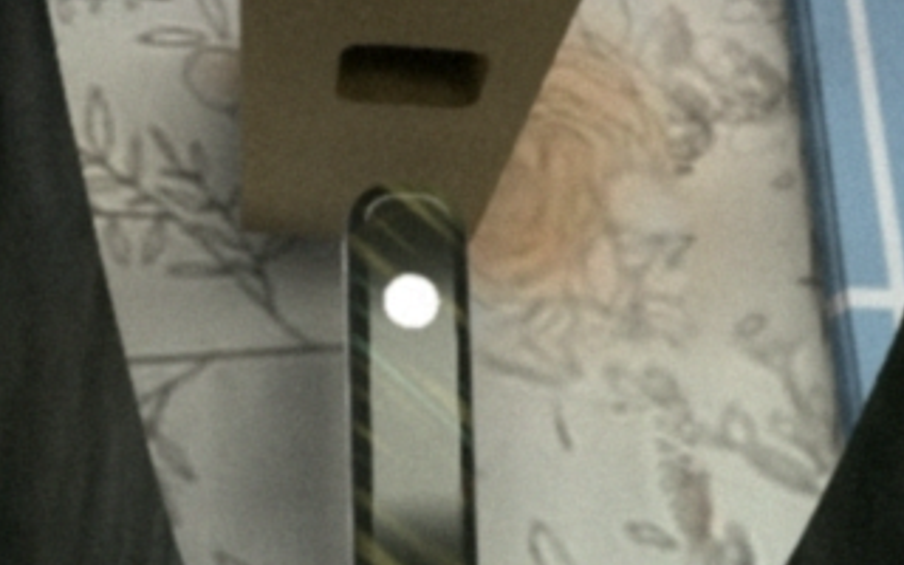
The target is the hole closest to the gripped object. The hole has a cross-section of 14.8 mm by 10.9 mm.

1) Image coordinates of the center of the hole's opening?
(411, 77)
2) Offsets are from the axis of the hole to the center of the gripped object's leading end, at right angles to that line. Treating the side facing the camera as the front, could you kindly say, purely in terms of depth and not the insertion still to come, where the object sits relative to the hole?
Behind it
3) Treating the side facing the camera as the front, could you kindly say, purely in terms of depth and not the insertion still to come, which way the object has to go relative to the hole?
Toward the front
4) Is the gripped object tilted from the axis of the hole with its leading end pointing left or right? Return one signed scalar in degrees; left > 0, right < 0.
1
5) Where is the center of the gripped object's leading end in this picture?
(403, 192)
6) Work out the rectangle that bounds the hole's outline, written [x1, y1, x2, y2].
[333, 41, 495, 109]
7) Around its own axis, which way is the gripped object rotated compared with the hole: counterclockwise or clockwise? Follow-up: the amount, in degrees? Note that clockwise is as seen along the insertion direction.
1° counterclockwise
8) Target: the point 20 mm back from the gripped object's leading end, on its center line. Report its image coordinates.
(408, 380)
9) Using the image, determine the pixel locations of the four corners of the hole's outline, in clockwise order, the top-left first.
(342, 41), (495, 52), (474, 109), (333, 100)
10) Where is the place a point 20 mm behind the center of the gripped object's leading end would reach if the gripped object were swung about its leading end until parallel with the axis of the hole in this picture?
(406, 376)
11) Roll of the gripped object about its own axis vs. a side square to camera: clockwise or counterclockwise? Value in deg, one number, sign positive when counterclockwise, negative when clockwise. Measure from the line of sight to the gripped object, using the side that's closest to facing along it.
-7
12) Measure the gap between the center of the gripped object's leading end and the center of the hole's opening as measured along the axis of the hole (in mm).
9.1
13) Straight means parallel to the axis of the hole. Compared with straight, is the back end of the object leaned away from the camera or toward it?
Away from the camera
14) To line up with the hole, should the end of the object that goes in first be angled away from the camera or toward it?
away
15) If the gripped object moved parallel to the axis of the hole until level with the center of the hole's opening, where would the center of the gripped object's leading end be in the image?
(401, 114)
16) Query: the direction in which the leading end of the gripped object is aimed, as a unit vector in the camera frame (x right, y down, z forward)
[-0.03, -0.98, 0.20]
